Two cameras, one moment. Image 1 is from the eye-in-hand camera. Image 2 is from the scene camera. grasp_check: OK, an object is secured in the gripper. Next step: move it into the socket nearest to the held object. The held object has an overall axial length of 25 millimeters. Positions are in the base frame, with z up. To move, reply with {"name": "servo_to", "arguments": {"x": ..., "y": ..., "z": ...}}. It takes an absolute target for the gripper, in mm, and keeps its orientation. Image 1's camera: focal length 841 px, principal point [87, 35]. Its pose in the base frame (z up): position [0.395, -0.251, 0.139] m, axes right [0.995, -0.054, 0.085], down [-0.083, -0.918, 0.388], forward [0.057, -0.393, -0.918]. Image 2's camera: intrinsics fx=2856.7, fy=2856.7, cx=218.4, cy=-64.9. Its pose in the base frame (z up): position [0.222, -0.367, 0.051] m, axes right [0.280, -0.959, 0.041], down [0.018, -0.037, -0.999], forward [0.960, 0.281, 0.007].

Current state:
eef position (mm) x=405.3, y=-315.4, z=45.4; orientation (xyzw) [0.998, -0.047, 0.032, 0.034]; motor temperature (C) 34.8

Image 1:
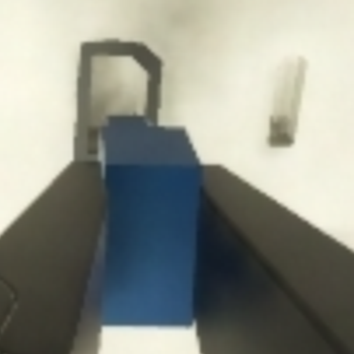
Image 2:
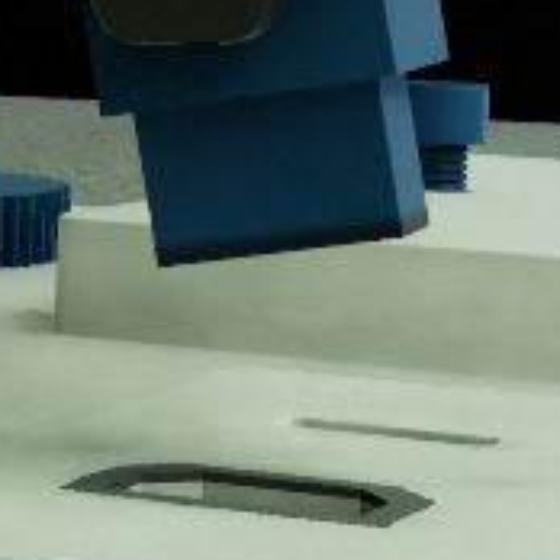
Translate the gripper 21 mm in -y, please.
{"name": "servo_to", "arguments": {"x": 405.3, "y": -336.4, "z": 45.4}}

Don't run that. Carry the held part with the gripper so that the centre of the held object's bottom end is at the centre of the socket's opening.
{"name": "servo_to", "arguments": {"x": 405.0, "y": -313.0, "z": 28.7}}
